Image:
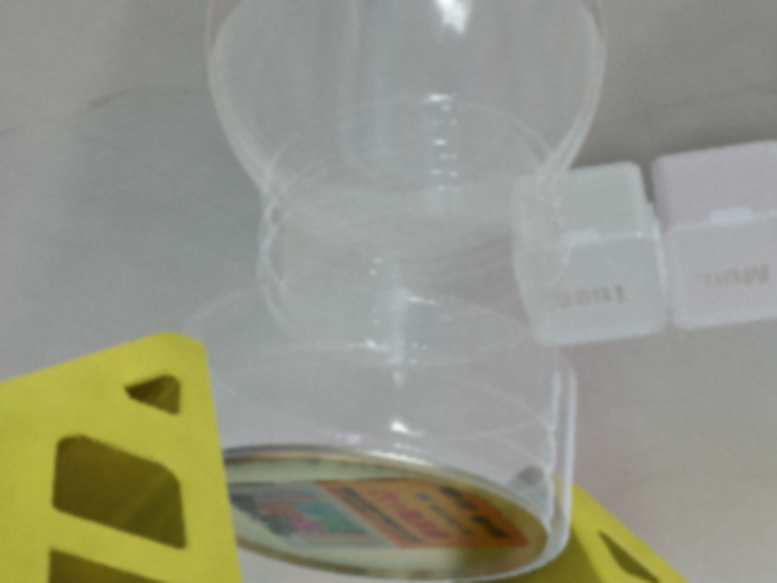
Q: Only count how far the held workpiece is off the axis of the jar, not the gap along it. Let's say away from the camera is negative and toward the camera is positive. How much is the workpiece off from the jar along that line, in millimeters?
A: +12 mm

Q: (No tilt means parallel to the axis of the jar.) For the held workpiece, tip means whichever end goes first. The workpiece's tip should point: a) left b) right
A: a

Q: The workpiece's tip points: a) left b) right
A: b

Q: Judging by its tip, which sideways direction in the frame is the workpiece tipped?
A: Right

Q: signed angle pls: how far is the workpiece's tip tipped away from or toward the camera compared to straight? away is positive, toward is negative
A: -6°

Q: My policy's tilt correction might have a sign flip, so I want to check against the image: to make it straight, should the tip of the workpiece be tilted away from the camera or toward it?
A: The tip should be tilted away from the camera.

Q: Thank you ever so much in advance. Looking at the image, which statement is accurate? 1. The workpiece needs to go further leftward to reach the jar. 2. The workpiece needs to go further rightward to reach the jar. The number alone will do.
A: 2

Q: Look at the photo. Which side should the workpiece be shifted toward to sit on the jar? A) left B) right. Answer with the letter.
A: B
